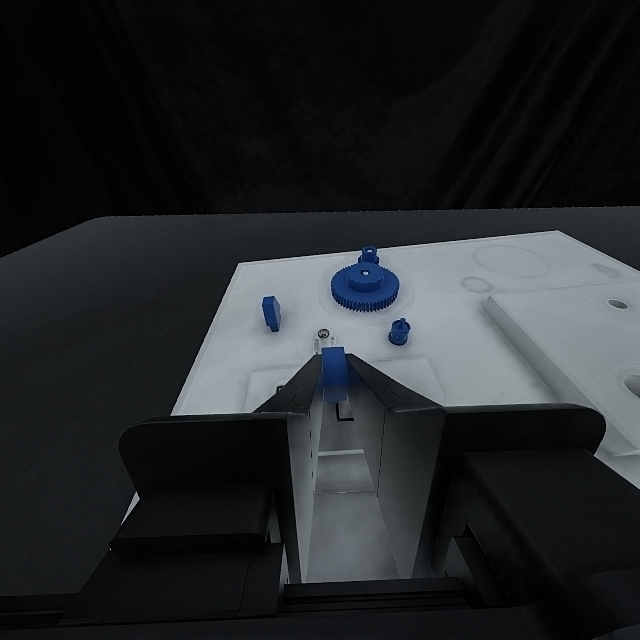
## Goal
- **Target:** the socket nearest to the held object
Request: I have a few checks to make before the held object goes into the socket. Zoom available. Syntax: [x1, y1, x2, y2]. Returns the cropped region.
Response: [280, 350, 380, 450]
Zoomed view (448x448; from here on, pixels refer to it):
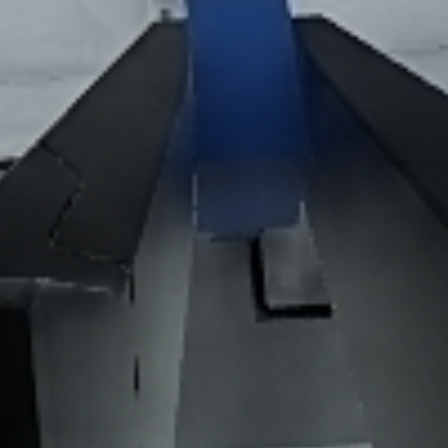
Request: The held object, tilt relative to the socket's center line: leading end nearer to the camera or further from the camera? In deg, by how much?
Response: 1 deg further
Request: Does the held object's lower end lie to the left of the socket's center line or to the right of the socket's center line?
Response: Left
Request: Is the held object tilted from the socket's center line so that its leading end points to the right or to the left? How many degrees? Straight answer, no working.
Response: 5 deg left
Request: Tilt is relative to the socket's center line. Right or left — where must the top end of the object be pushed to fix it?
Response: It must be pushed to the left.
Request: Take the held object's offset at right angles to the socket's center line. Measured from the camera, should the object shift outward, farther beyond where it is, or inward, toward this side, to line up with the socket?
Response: Inward
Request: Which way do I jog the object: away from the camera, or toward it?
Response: toward
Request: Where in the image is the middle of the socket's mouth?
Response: (300, 222)
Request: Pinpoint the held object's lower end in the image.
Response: (236, 174)
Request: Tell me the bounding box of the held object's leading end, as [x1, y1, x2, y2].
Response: [201, 115, 271, 241]
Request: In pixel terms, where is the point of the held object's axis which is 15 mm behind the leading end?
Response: (240, 119)
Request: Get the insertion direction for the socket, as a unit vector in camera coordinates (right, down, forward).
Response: [0.09, 0.69, 0.72]
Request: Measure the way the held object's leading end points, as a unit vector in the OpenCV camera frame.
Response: [0.01, 0.68, 0.73]
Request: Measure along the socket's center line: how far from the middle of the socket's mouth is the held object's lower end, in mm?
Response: 5.4 mm
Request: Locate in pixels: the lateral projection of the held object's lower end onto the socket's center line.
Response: (300, 205)
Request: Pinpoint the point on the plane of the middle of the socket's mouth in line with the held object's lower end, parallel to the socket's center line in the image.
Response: (238, 192)
